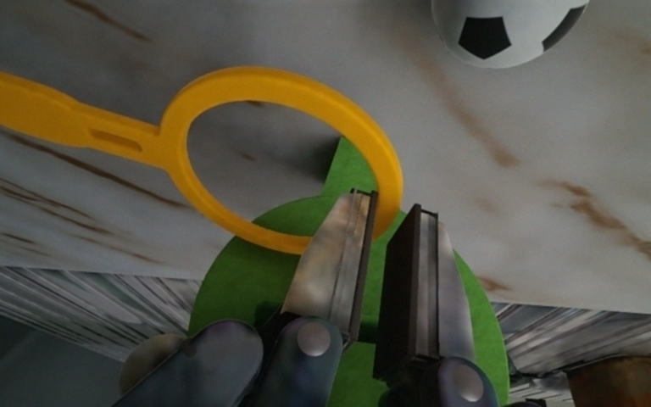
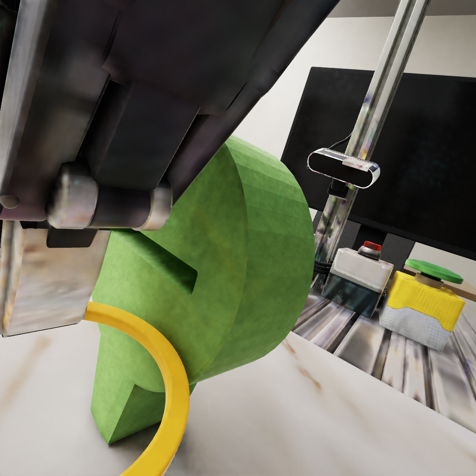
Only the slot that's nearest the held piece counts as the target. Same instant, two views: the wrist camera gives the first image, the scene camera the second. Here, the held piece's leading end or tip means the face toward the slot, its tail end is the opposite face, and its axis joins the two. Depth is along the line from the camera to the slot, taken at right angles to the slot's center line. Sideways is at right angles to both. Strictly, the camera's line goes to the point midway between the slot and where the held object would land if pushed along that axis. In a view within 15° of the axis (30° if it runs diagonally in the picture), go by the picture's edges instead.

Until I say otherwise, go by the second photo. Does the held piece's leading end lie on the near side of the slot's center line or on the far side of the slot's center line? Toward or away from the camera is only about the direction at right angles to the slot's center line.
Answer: Near side
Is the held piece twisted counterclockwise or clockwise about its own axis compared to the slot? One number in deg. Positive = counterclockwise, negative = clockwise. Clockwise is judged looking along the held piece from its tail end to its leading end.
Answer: -8
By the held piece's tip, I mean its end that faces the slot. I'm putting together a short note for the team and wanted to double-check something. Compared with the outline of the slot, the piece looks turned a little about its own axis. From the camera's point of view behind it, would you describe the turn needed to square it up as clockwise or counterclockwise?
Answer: Counterclockwise
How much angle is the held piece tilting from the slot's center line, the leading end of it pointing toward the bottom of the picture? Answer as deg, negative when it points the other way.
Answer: -3
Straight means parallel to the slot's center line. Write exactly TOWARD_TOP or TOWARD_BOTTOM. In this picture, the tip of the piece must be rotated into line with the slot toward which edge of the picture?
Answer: TOWARD_BOTTOM
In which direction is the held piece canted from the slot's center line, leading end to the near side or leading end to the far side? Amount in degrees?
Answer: Near side, 1°
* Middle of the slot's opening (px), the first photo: (359, 327)
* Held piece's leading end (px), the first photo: (270, 244)
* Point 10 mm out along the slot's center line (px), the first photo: (369, 318)
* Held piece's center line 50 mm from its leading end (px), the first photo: (288, 126)
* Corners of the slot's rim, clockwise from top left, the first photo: (257, 299), (454, 327), (457, 354), (251, 327)
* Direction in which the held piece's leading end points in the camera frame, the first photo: [-0.20, 0.59, 0.78]
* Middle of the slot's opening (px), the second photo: (144, 246)
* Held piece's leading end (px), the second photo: (171, 350)
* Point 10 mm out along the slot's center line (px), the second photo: (117, 245)
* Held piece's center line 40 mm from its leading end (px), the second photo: (8, 400)
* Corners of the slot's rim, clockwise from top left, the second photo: (111, 212), (198, 272), (191, 297), (107, 230)
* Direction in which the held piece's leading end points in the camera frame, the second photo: [0.68, 0.02, 0.73]
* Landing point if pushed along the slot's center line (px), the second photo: (173, 350)
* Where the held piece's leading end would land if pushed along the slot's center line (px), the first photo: (270, 244)
